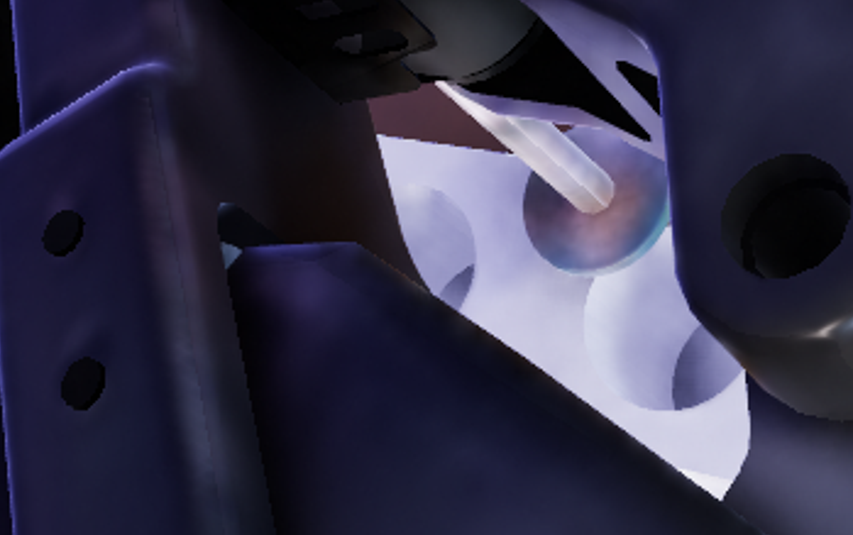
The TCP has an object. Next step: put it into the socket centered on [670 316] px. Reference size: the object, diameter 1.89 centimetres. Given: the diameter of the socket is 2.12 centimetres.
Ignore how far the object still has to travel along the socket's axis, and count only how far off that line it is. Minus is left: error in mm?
-4.3 mm

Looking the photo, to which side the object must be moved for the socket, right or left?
Right

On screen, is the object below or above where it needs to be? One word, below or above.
above

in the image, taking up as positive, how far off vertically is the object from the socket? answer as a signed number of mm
+12.4 mm

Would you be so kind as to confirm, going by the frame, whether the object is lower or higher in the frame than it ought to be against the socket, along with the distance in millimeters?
Higher, 12.4 mm

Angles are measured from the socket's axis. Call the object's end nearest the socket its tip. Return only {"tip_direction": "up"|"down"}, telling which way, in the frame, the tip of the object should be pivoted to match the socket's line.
{"tip_direction": "up"}

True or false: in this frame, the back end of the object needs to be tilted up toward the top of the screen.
False

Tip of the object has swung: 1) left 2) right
2

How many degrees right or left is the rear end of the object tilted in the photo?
3° left.

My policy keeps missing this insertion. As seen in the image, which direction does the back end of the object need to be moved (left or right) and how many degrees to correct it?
Right, 3 degrees
